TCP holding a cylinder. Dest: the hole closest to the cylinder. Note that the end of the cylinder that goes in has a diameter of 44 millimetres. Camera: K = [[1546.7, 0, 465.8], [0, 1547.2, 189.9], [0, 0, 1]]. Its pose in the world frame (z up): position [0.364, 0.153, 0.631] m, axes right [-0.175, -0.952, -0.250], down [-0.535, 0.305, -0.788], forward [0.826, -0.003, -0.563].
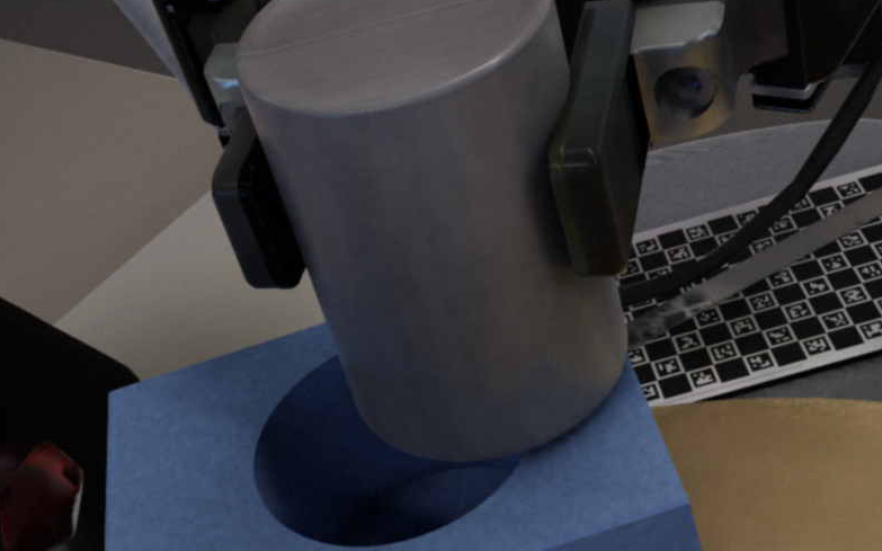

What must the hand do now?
Shift the cylinder 0.0174 m to the left and 0.0052 m nearer to the camera. Then push it straight in.
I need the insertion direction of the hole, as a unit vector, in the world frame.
[0.00, 0.00, -1.00]
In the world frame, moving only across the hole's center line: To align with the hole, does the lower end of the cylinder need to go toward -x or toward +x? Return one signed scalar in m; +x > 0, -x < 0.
-0.0064
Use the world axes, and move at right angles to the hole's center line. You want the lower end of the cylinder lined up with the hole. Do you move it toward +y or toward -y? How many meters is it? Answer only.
+y, 0.0170 m
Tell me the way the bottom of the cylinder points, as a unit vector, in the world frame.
[0.01, 0.02, -1.00]
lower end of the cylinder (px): (489, 359)
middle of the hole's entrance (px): (393, 430)
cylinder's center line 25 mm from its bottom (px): (452, 234)
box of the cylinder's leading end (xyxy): [354, 268, 628, 465]
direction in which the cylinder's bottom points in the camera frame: [0.23, 0.79, 0.57]
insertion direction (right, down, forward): [0.25, 0.79, 0.56]
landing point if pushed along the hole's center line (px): (492, 369)
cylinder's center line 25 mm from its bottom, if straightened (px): (448, 234)
